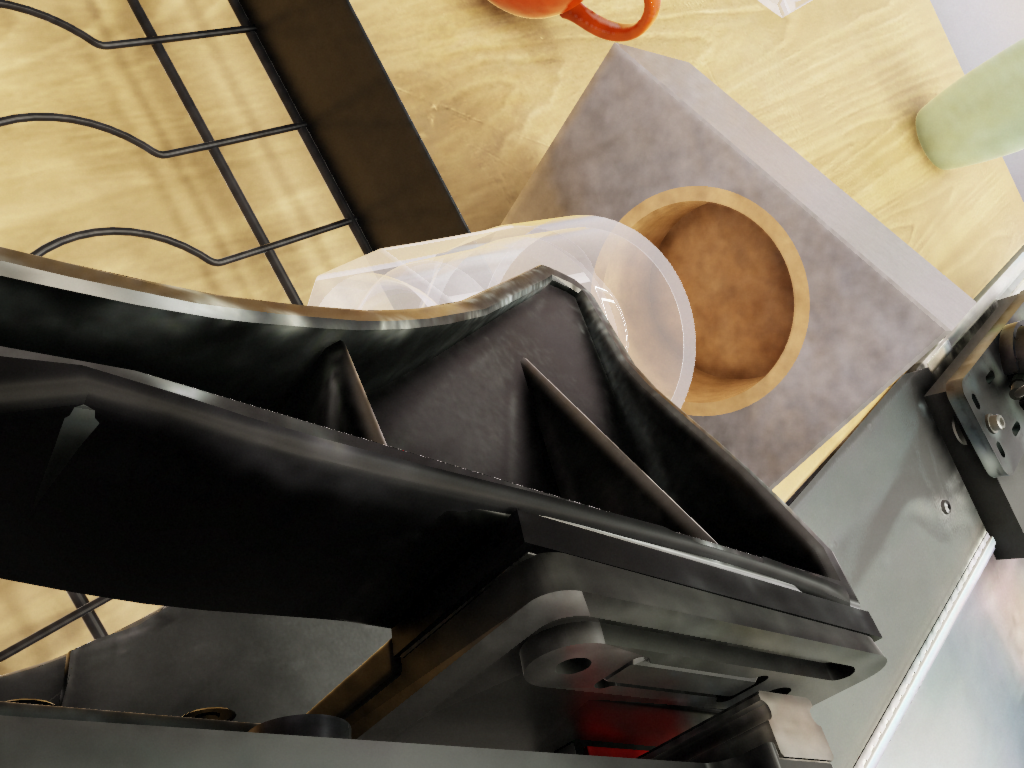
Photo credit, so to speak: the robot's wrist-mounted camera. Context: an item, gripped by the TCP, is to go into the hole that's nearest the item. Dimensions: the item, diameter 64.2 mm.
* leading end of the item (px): (578, 342)
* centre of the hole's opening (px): (691, 304)
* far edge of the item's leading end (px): (486, 372)
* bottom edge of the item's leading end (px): (613, 461)
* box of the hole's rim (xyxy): [602, 201, 794, 402]
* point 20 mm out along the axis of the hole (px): (664, 313)
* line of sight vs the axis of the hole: 24.1°
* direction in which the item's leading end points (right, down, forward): [0.58, -0.13, 0.80]
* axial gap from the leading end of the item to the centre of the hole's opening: 66.4 mm
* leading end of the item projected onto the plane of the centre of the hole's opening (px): (683, 307)
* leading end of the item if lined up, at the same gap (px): (587, 339)

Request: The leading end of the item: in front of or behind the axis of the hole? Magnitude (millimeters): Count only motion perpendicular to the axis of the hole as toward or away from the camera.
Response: 2.8 mm behind

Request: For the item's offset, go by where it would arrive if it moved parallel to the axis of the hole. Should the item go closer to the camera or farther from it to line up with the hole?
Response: Closer

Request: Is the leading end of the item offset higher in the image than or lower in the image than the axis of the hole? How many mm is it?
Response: 0.0 mm

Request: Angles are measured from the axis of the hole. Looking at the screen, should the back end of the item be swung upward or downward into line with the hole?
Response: downward

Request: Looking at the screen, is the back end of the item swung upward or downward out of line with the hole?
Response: upward

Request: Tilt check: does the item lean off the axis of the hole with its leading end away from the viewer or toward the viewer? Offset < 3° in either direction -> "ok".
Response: ok
